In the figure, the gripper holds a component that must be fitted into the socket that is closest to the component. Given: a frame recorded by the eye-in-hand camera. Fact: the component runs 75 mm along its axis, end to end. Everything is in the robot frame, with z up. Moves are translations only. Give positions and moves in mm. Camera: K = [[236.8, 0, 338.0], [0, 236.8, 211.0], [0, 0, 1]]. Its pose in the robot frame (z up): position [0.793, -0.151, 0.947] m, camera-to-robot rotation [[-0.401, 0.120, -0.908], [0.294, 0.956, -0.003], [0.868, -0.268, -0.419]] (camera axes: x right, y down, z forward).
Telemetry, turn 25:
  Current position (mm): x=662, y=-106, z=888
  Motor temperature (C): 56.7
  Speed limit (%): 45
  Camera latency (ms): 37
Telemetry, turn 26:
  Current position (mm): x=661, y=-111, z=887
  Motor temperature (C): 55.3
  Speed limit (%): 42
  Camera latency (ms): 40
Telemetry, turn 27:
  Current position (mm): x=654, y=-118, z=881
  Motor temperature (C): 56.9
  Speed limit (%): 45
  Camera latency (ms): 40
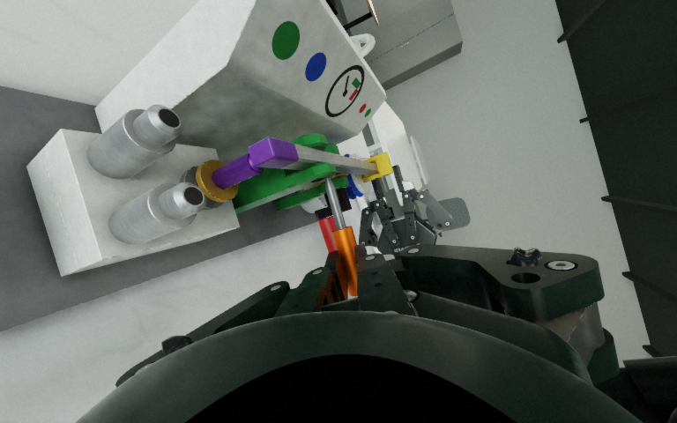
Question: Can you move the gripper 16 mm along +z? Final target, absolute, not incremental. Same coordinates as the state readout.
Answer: x=654, y=-118, z=897
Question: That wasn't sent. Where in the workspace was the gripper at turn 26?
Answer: x=661, y=-111, z=887
